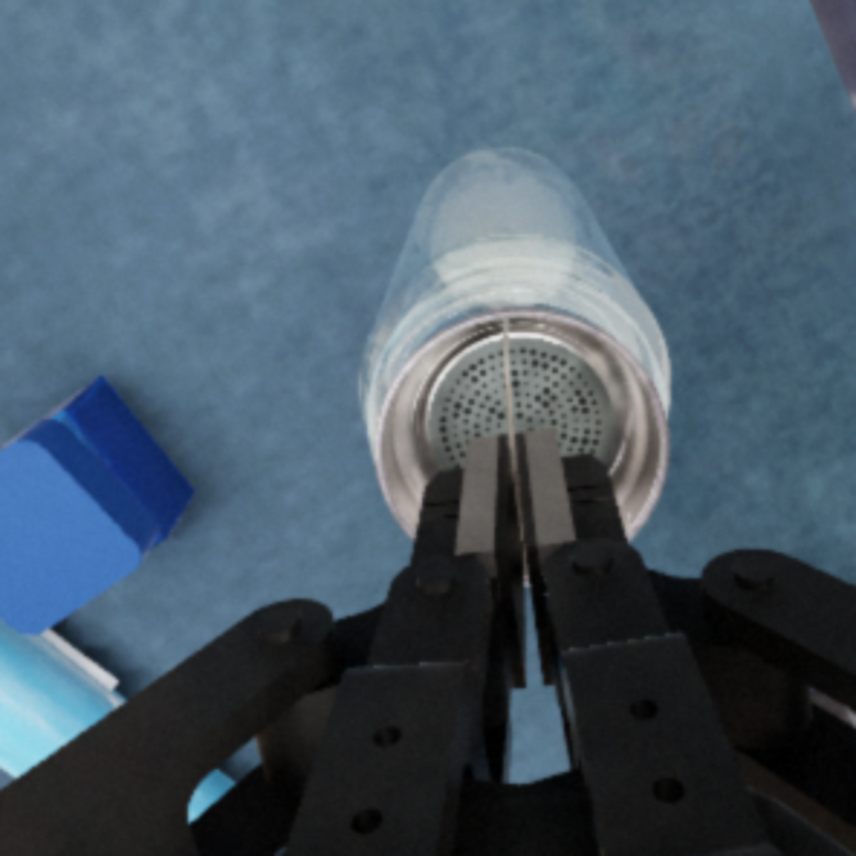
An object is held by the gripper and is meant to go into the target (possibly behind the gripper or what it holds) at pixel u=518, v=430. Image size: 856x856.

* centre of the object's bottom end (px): (520, 425)
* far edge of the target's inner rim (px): (530, 547)
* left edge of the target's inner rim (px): (385, 444)
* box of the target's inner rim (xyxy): [385, 302, 651, 547]
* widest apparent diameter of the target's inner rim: 267 px
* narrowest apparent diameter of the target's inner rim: 243 px
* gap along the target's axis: 4.4 mm
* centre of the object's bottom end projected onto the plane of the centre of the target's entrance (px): (519, 416)
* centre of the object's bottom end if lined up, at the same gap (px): (519, 440)
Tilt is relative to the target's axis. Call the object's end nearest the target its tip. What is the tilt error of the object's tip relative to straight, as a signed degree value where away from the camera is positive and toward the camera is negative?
+5°
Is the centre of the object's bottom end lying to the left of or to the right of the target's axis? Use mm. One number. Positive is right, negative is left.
0.5
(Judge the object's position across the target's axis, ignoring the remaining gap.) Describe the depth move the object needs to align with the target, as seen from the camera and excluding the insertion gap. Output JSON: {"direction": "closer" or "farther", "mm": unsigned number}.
{"direction": "farther", "mm": 3.0}
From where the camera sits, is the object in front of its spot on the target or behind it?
in front
